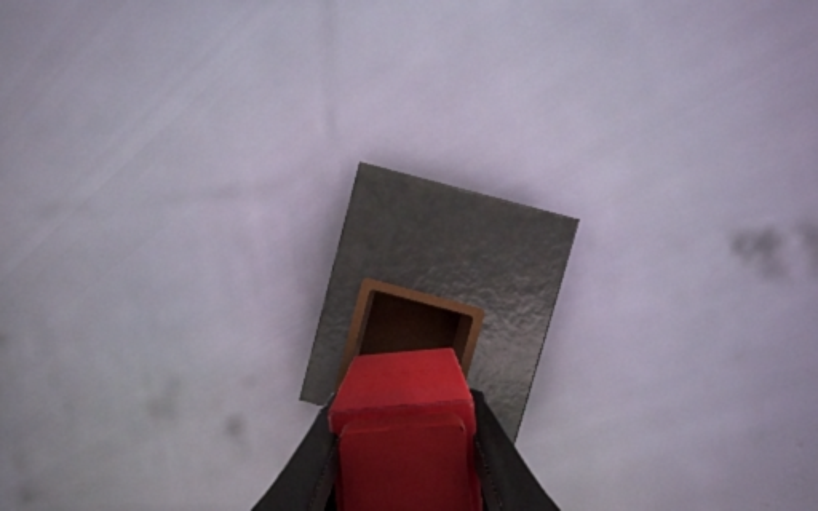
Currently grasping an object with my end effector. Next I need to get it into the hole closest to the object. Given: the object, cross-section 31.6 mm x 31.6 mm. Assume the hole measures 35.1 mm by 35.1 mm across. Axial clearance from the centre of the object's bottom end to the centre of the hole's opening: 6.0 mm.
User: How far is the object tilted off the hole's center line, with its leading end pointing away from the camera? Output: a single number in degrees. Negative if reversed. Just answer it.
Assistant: 0
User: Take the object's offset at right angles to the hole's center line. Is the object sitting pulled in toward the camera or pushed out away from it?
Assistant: Pushed out away from the camera, 13.2 mm.
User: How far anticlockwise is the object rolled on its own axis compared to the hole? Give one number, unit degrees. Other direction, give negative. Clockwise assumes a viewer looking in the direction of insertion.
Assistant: 20
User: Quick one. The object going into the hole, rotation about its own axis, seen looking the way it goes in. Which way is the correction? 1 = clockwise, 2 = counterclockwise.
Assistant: 1
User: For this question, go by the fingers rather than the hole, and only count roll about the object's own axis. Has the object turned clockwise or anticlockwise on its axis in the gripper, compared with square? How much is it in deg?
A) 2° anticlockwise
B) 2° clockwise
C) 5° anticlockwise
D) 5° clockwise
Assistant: C
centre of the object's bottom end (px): (407, 401)
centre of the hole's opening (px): (408, 353)
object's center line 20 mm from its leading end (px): (407, 435)
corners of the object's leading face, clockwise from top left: (352, 356), (453, 347), (461, 445), (362, 453)
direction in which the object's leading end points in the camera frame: [0.00, -0.05, 1.00]
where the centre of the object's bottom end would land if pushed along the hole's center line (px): (408, 392)
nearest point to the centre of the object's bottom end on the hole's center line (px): (407, 359)
